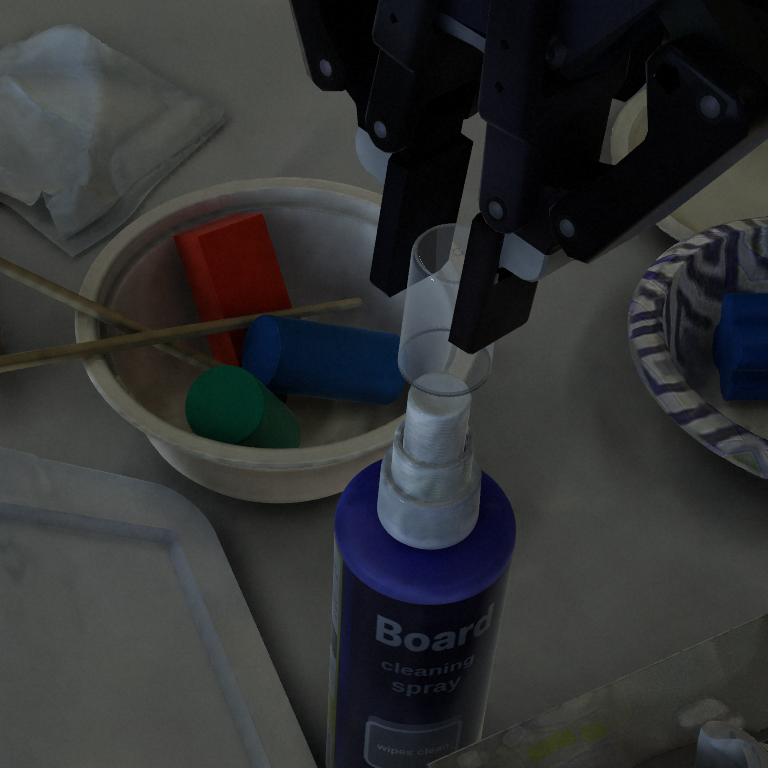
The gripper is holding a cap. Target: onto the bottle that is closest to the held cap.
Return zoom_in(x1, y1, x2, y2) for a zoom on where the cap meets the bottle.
zoom_in(310, 210, 600, 500)
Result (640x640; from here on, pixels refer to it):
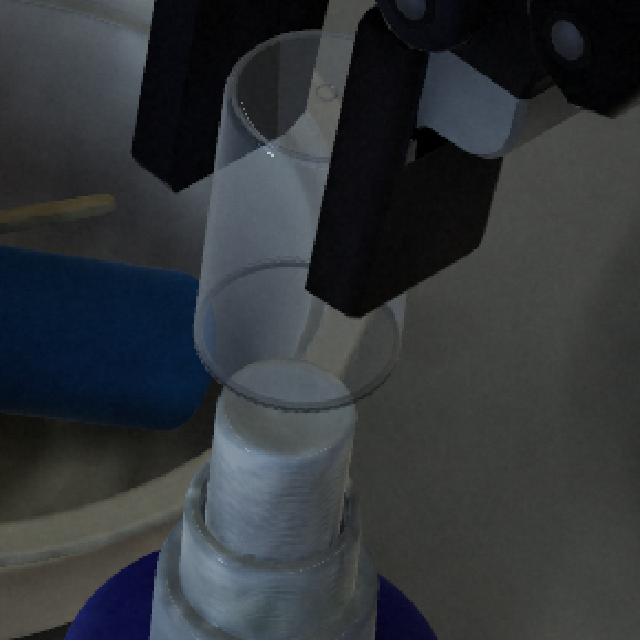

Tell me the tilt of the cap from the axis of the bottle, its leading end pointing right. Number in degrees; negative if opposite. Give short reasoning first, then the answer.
Leading end at x=297, y=336
30 mm back along its center line: x=321, y=140
If it were straight, that would be at x=318, y=139
The difference has a component of 2.5 px right
At about 9.55 px/mm, that's 2.5 / 9.55 = 0.3 mm
Its upper end leans asin(0.3 / 30) = 1° that way, so its leading end points left
=> -1

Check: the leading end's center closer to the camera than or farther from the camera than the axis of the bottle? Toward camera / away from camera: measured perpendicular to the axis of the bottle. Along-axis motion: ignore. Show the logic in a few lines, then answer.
Leading end at x=297, y=336, bottle at x=287, y=405
Gap along the axis ≈ 14.8 mm
Pushed straight on, it lands at x=287, y=425
Its miss has a component of 20.2 px closer to the camera
Scale that way ≈ 6.46 px/mm
Offset = 20.2 / 6.46 = 3.1 mm
=> Closer

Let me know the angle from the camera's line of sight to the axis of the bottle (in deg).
43

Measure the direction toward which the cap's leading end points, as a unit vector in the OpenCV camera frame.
[-0.06, 0.67, 0.74]

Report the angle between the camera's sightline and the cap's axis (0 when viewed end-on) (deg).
43
